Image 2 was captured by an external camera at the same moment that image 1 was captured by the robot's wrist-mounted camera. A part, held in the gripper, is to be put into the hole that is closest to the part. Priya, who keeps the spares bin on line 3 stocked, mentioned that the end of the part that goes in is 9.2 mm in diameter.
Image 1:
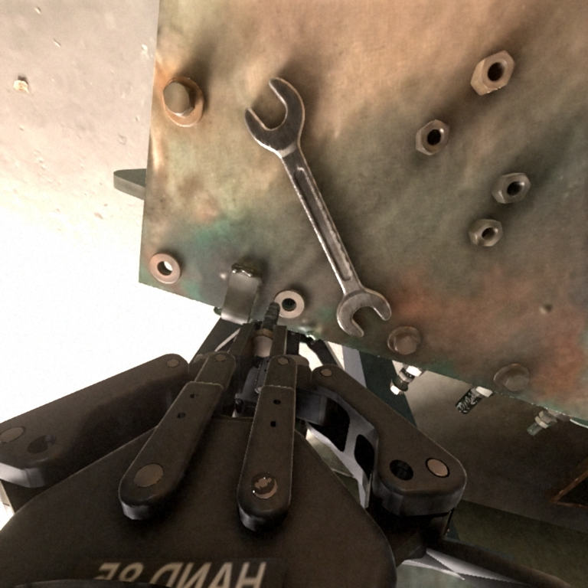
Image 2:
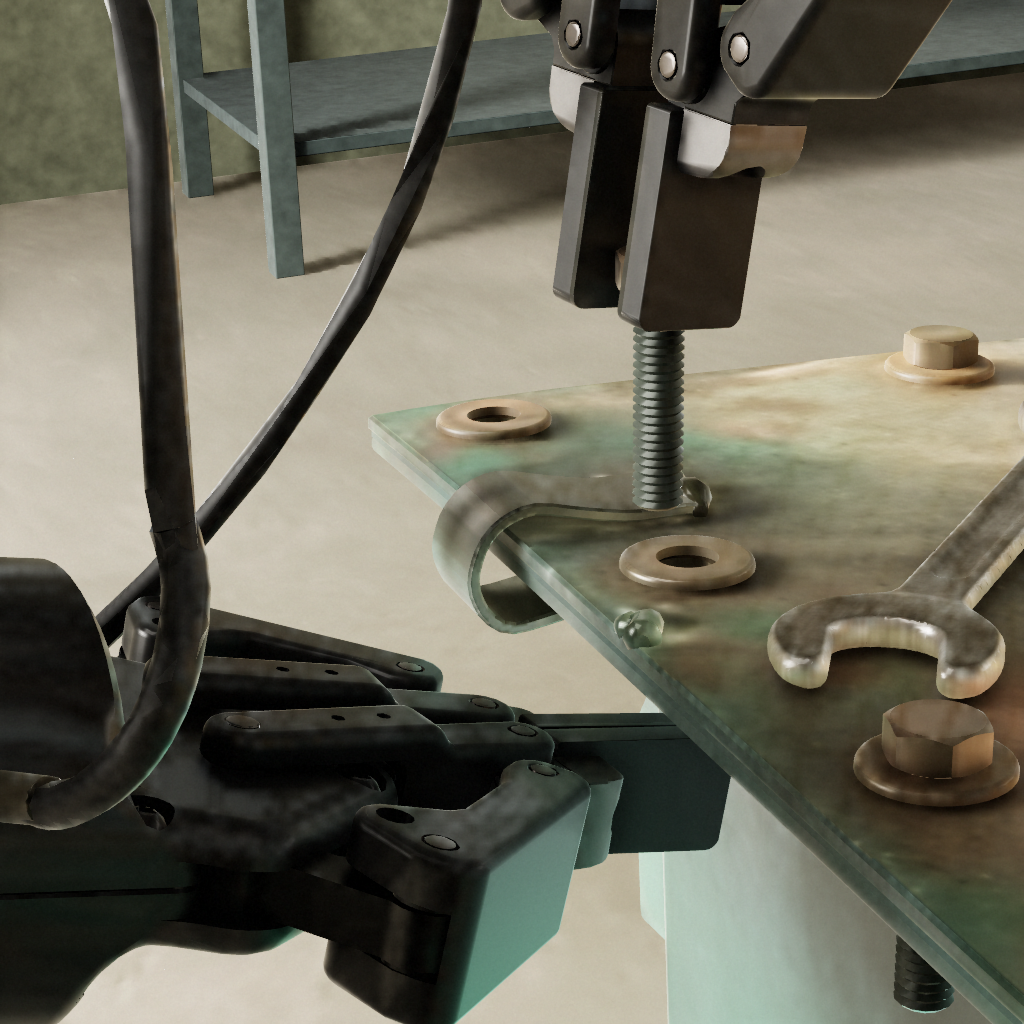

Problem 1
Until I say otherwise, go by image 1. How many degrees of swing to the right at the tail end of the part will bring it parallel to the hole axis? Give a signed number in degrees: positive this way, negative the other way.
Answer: -1
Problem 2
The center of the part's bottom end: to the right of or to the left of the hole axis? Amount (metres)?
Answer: 0.010 m left
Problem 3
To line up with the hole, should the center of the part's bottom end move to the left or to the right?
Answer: Right
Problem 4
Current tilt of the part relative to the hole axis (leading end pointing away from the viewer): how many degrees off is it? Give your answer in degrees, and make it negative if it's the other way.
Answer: -1
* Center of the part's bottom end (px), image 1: (274, 307)
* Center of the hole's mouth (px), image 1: (289, 304)
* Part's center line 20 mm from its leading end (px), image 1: (270, 321)
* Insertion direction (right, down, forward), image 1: [0.09, -0.41, 0.91]
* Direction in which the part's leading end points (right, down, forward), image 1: [0.08, -0.43, 0.90]
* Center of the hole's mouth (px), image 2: (687, 556)
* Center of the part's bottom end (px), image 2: (657, 504)
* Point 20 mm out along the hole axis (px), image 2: (689, 448)
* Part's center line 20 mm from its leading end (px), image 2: (658, 397)
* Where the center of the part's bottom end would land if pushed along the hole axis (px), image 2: (657, 540)
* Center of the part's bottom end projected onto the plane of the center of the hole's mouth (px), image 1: (275, 302)
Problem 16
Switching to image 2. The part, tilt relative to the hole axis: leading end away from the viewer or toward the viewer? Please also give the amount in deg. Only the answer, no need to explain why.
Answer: 1 deg away
